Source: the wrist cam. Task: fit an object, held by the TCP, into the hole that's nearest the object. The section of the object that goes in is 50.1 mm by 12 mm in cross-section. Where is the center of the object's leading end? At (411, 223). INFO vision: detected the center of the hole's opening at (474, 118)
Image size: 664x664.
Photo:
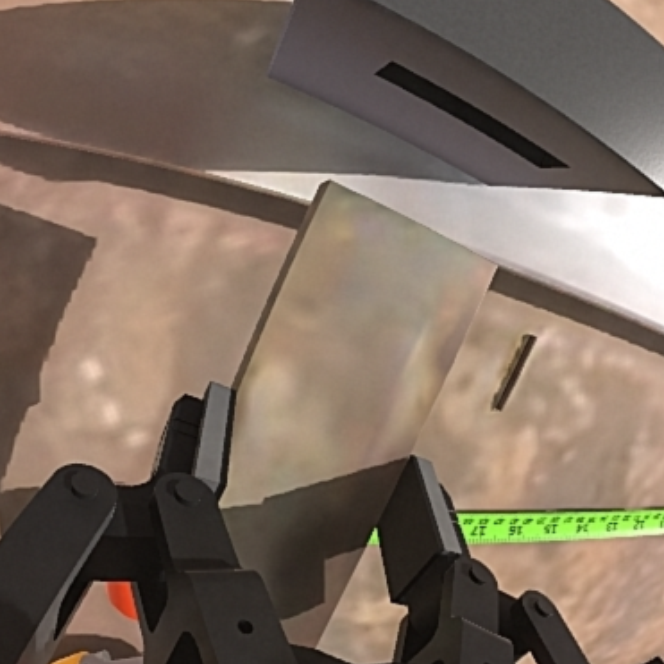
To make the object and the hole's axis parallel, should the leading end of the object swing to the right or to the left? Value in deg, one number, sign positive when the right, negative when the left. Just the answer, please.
+1
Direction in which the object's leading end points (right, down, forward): [0.40, -0.90, -0.15]
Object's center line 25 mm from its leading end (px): (372, 311)

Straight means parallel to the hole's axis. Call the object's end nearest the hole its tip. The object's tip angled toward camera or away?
away
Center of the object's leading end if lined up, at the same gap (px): (422, 228)
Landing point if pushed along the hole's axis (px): (463, 112)
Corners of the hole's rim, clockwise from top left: (373, 74), (391, 60), (571, 167), (539, 168)
